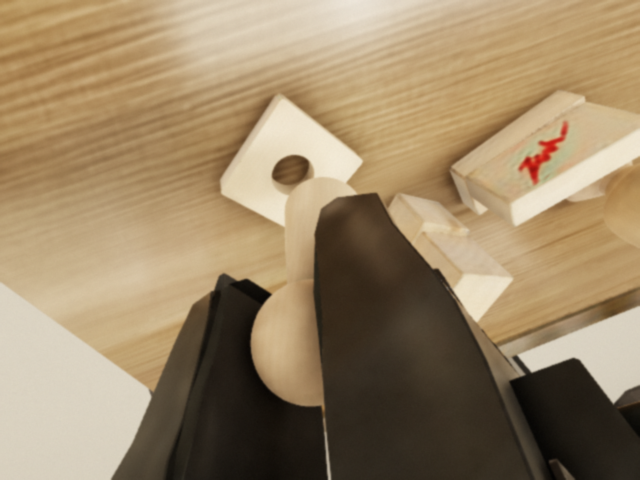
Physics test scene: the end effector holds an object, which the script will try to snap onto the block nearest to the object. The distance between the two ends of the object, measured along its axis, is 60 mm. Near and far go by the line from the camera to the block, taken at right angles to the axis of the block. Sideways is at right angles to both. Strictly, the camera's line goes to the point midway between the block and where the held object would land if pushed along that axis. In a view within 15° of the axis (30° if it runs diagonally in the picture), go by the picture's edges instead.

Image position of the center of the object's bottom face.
(323, 214)
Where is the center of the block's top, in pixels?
(293, 177)
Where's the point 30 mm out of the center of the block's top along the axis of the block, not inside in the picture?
(309, 214)
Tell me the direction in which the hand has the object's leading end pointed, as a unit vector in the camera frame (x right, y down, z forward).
[0.05, -0.50, 0.87]
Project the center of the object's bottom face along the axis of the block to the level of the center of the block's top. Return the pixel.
(298, 163)
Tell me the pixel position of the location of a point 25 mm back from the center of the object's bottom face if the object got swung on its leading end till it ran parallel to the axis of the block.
(349, 267)
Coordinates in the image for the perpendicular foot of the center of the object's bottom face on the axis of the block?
(316, 230)
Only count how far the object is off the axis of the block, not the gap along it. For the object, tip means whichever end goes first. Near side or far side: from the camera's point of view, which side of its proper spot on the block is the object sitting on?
Near side
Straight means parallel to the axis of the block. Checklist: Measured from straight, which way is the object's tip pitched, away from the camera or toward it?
The tip is pitched 13.5° away from the camera.
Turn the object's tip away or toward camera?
toward
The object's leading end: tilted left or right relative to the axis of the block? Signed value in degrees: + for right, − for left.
13.7
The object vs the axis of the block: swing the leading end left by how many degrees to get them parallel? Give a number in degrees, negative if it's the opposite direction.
13.7
